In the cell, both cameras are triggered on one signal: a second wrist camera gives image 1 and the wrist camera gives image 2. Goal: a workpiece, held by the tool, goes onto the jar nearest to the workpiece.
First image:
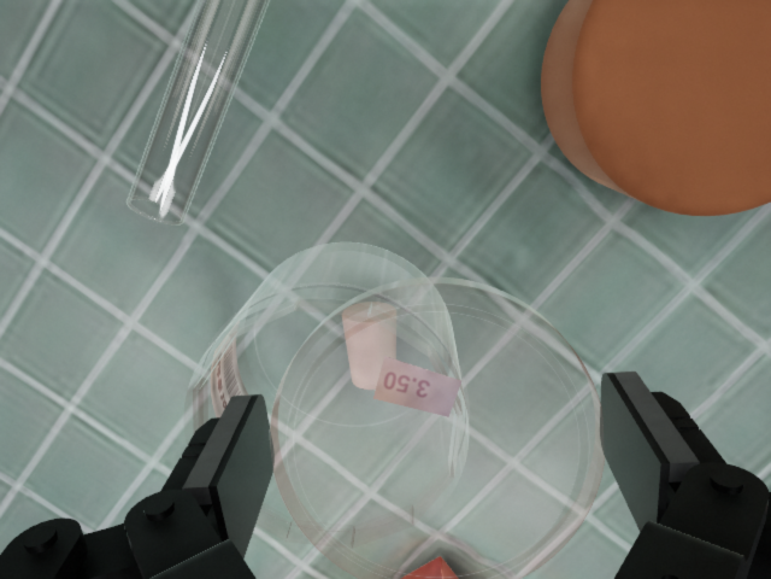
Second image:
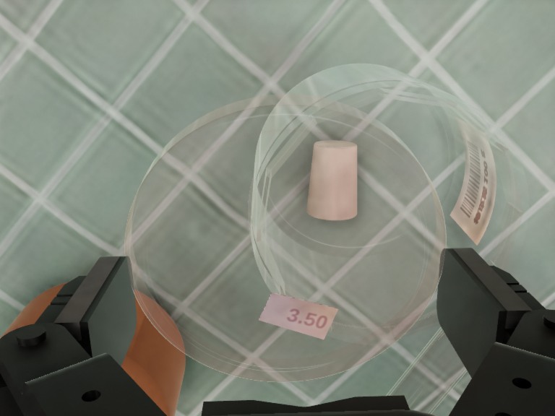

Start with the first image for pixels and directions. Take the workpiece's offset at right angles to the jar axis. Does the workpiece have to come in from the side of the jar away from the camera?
No

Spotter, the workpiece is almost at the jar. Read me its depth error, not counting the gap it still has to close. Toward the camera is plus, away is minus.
+7.5 mm

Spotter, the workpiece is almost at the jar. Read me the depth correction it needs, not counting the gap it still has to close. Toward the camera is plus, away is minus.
-7.5 mm

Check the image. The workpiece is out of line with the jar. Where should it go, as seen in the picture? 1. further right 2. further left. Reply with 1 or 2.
2

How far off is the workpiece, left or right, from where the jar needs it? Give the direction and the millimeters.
28.8 mm right

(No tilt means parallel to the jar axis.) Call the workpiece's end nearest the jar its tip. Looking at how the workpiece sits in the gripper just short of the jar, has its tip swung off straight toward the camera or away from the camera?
Its tip has swung 6.0° away from the camera.

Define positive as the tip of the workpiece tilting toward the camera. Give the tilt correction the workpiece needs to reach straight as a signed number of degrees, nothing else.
6.0
